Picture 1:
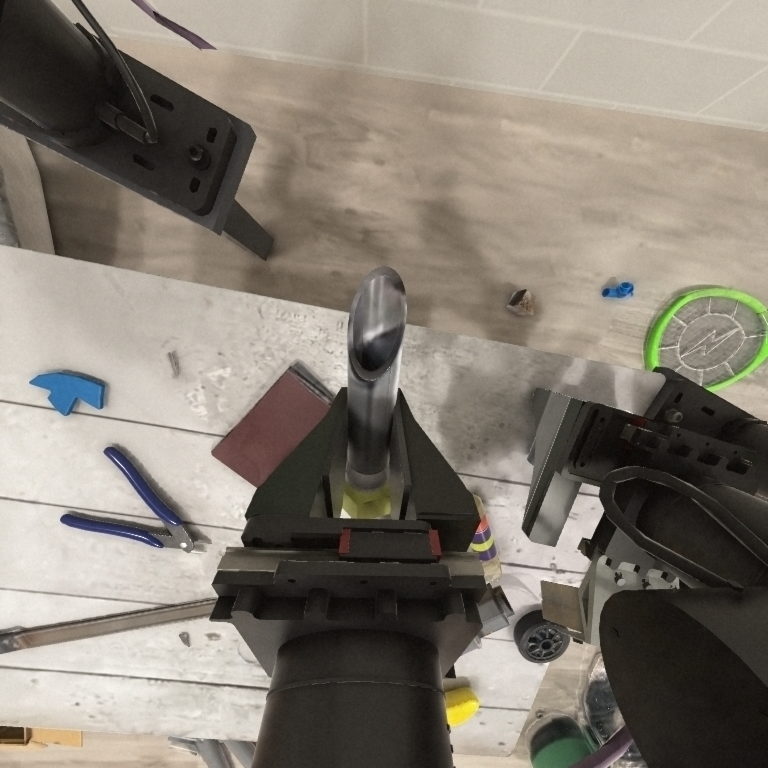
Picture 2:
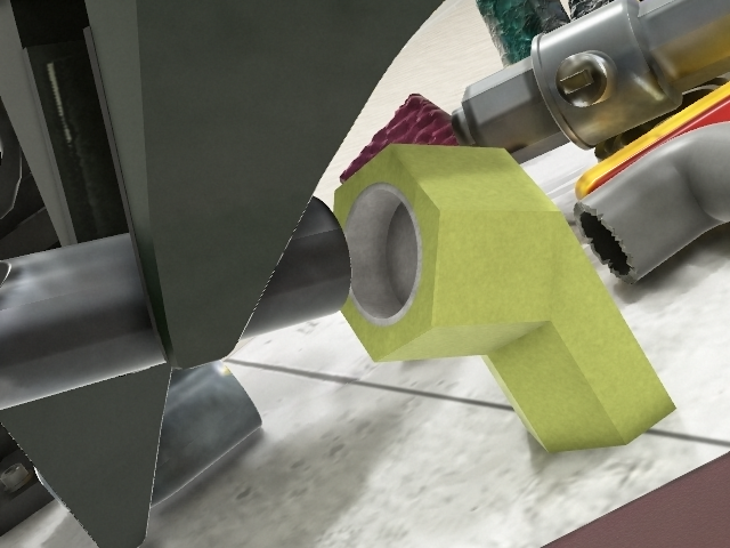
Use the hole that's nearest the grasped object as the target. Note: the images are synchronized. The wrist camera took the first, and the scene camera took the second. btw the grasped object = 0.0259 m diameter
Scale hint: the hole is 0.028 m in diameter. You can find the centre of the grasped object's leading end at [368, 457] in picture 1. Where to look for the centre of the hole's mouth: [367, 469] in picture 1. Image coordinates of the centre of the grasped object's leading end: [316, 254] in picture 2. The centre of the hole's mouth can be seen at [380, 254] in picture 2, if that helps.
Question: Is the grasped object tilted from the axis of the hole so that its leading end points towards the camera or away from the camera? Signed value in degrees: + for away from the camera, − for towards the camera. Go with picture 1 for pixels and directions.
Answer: -11
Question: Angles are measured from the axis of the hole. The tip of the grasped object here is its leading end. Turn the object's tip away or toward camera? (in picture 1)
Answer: away
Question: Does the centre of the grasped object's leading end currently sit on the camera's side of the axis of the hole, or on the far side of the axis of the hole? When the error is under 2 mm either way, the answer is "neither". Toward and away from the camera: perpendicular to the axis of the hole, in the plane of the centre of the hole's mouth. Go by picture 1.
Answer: neither
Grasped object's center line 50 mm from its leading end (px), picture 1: [372, 393]
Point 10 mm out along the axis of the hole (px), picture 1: [367, 462]
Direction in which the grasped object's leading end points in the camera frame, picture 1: [-0.07, 0.83, 0.55]
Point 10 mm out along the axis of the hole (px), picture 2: [341, 254]
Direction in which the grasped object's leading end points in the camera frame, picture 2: [0.81, -0.22, 0.55]
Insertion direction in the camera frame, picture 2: [0.84, -0.02, 0.55]
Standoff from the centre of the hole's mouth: 16.0 mm
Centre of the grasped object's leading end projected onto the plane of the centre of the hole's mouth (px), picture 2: [379, 253]
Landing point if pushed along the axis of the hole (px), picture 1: [367, 470]
